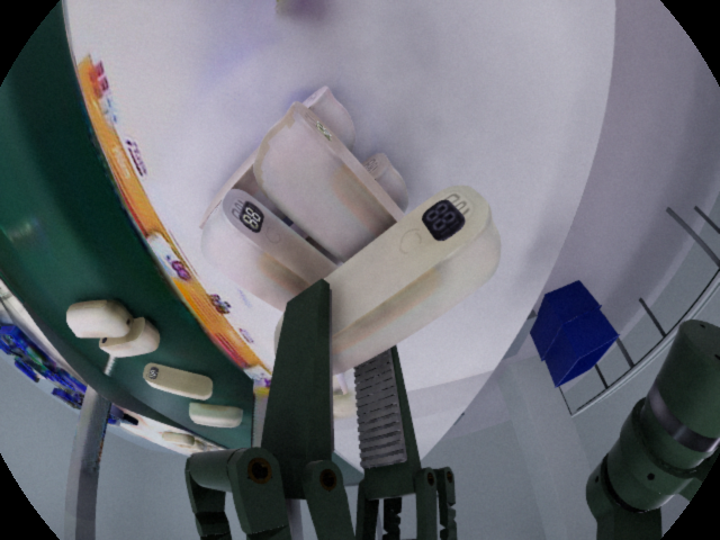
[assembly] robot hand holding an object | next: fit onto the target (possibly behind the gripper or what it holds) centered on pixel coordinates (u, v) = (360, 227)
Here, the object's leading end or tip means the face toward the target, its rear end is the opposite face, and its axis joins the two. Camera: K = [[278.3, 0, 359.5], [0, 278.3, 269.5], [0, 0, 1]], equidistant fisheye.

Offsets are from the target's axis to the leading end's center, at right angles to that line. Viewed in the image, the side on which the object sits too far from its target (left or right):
Right

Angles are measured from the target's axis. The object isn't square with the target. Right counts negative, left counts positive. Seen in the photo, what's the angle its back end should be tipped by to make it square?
4°

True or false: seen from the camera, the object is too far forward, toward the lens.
False

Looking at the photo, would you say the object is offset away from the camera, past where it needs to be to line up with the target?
Yes
